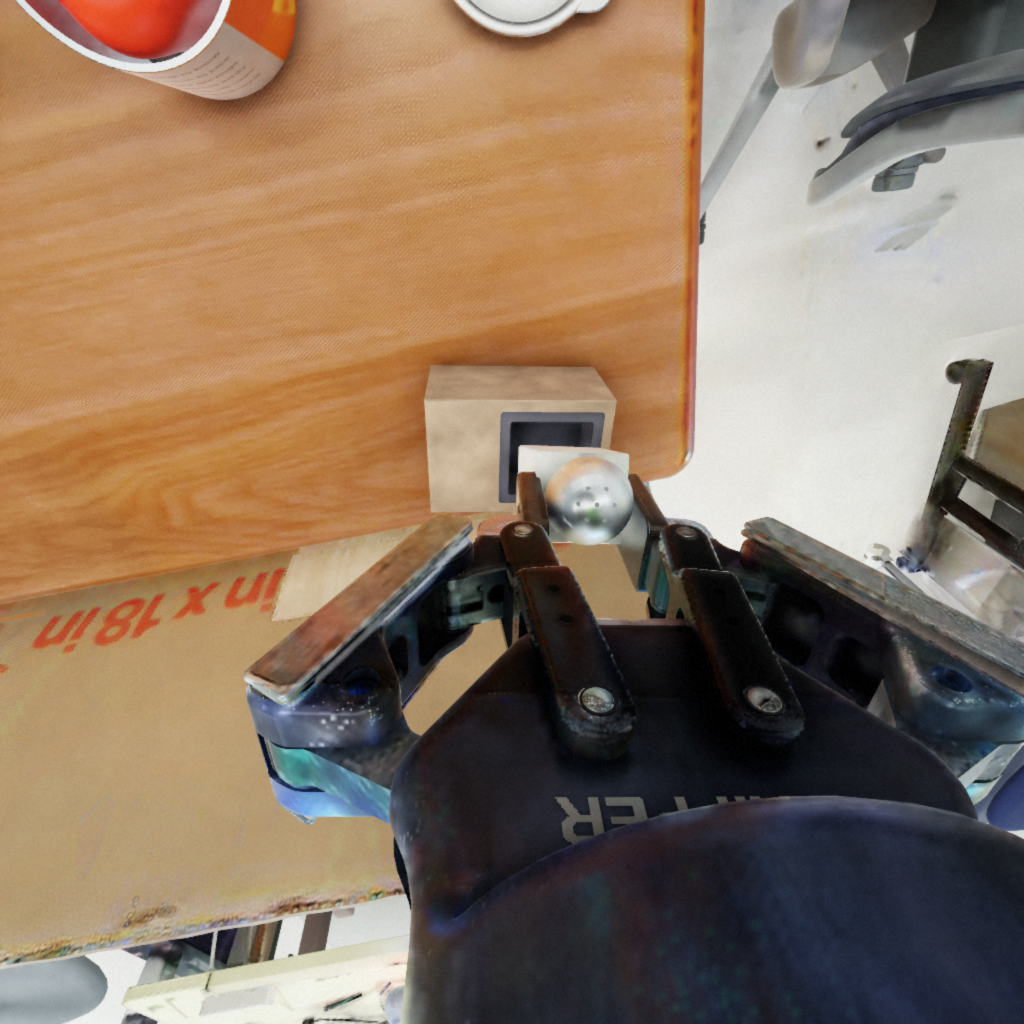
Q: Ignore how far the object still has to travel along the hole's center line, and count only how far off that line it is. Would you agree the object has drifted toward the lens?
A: No

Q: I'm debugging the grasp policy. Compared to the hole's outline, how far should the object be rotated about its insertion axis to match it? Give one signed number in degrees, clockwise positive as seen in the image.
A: -2°

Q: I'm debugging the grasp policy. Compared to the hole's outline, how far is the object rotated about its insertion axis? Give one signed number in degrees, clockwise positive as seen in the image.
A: 2°

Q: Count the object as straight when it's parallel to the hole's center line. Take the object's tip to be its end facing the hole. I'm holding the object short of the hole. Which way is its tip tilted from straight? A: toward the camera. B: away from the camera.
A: B

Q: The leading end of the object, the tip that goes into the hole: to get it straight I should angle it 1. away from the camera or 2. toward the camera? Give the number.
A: 2

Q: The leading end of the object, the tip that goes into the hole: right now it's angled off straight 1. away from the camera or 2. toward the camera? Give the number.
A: 1
